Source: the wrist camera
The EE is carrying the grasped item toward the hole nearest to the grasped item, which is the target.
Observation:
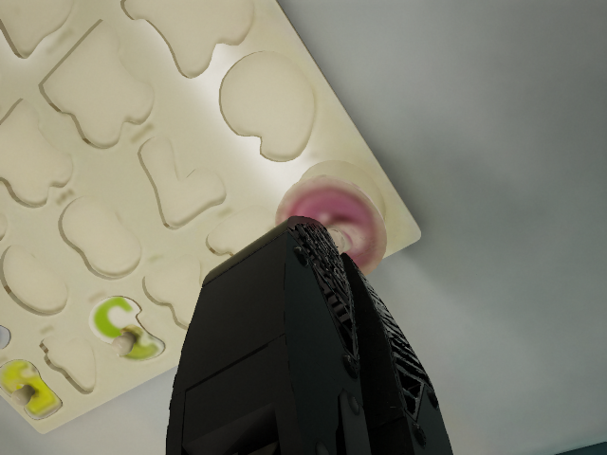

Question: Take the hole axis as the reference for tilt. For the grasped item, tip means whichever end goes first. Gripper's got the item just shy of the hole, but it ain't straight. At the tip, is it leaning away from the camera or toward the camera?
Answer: Toward

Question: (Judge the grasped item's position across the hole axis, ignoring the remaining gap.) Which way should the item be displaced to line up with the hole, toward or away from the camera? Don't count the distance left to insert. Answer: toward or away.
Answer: away
